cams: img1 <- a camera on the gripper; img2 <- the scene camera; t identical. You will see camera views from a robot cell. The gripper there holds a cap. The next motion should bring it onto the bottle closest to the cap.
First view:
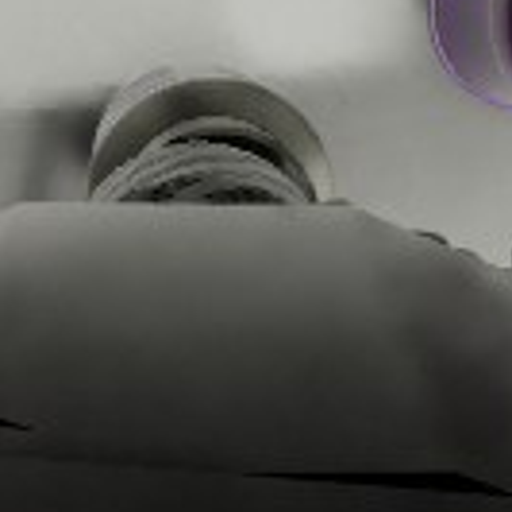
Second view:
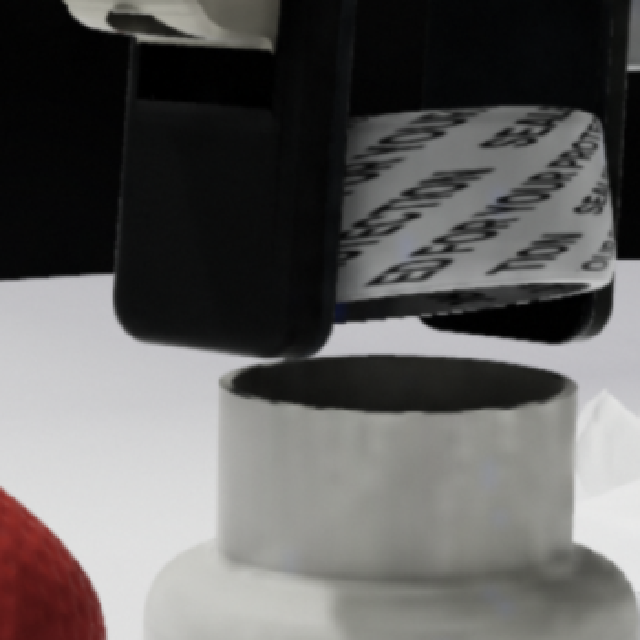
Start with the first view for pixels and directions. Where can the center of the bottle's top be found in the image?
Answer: [220, 228]

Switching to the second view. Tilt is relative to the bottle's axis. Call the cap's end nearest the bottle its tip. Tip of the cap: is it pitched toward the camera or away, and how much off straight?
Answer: Toward, 12°

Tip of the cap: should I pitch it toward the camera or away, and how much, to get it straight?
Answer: Away, 12°

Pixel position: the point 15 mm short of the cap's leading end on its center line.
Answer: [396, 150]

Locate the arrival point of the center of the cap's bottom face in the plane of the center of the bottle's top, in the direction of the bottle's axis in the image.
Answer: [410, 373]

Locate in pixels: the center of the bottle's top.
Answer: [399, 382]

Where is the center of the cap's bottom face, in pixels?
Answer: [412, 305]

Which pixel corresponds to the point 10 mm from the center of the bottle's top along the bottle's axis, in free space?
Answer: [402, 277]

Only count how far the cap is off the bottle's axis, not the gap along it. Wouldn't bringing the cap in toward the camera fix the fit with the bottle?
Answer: Yes

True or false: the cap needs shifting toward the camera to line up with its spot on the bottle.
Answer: True

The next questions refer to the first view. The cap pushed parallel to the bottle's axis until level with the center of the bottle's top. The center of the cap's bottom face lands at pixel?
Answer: [193, 247]

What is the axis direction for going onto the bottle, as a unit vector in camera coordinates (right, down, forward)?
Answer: [0.00, -0.27, 0.96]

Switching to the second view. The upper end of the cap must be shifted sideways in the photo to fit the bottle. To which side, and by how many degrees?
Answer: Right, 7°

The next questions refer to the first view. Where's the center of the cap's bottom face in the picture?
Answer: [196, 255]

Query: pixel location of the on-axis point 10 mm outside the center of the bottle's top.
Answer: [225, 241]

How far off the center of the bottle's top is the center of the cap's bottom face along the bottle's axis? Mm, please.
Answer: 7 mm

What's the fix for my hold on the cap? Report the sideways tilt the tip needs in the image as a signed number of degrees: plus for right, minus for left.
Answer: -3°

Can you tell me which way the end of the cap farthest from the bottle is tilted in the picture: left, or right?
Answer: Left
